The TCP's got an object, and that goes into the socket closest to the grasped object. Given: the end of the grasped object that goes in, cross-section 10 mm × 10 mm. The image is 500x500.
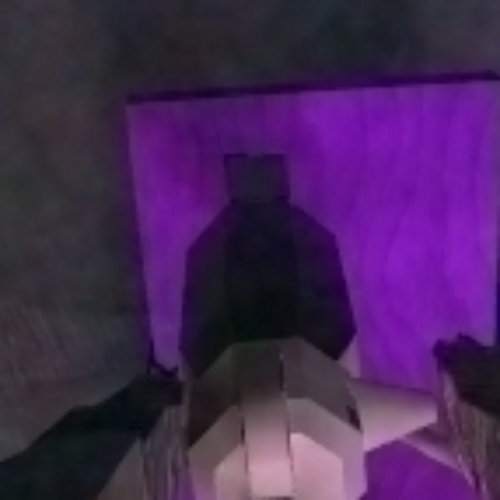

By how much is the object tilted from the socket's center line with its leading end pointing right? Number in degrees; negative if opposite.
0
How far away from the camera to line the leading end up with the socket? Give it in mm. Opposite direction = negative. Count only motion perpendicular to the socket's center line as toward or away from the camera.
-6.3
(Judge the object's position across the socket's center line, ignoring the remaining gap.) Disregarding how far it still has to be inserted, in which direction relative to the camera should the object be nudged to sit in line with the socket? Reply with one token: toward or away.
toward
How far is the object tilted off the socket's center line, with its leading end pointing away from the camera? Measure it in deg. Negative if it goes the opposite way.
1
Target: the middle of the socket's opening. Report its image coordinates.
[258, 182]
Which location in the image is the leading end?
[260, 215]
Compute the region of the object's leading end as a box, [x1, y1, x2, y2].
[237, 194, 282, 236]
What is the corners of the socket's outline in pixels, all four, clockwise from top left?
[227, 156], [287, 153], [290, 208], [231, 212]
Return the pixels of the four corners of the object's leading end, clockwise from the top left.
[237, 198], [279, 194], [282, 232], [241, 236]
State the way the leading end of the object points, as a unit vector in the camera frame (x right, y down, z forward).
[-0.05, -0.34, 0.94]
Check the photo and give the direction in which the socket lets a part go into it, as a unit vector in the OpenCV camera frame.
[-0.06, -0.35, 0.93]
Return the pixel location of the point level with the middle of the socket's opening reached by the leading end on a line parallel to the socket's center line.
[260, 212]
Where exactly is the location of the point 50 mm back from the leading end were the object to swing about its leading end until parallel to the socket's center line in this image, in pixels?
[270, 347]
